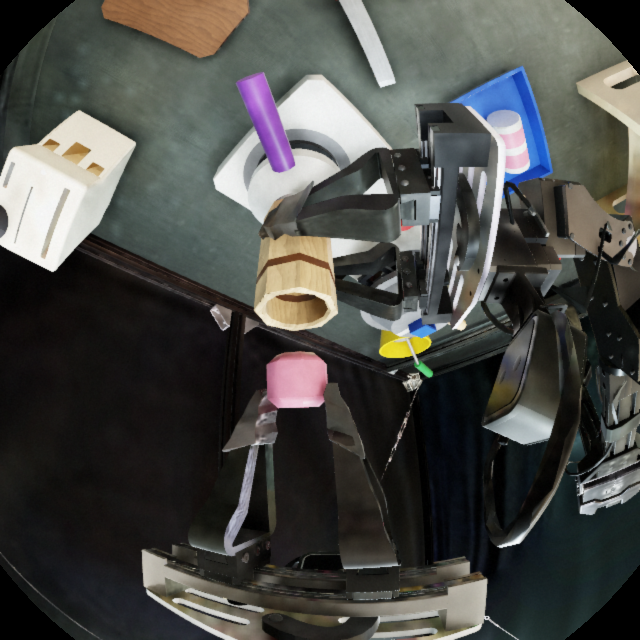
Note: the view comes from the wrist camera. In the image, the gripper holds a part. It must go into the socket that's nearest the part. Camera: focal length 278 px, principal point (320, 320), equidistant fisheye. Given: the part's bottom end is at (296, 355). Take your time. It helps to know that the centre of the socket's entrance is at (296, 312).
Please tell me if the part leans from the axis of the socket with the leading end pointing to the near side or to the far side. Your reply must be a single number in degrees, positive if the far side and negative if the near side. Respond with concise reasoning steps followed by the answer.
Leading end at (296, 355)
20 mm back along its center line: (298, 397)
If it were straight, that would be at (297, 395)
The difference has a component of 2.0 px to the far side
At about 0.51 px/mm, that's 2.0 / 0.51 = 3.9 mm
Its tail end leans asin(3.9 / 20) = 11° that way, so its leading end points to the near side
Final answer: -11
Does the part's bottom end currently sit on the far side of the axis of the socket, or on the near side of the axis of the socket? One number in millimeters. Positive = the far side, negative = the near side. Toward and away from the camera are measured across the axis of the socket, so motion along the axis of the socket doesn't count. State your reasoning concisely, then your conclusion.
Leading end at (296, 355), socket at (296, 312)
Gap along the axis ≈ 26.1 mm
Pushed straight in, it lands at (296, 309)
Its miss has a component of 2.9 px to the near side
Scale that way ≈ 0.98 px/mm
Offset = 2.9 / 0.98 = 3.0 mm
Final answer: -3.0
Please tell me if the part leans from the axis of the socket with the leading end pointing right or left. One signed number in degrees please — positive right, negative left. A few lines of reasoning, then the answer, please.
Leading end at (296, 355)
20 mm back along its center line: (298, 397)
If it were straight, that would be at (297, 395)
The difference has a component of 0.9 px right
At about 2.16 px/mm, that's 0.9 / 2.16 = 0.4 mm
Its tail end leans asin(0.4 / 20) = 1° that way, so its leading end points left
Final answer: -1
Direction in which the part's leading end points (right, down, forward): [-0.05, -0.95, 0.31]
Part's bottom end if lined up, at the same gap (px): (296, 357)
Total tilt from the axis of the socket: 12 deg
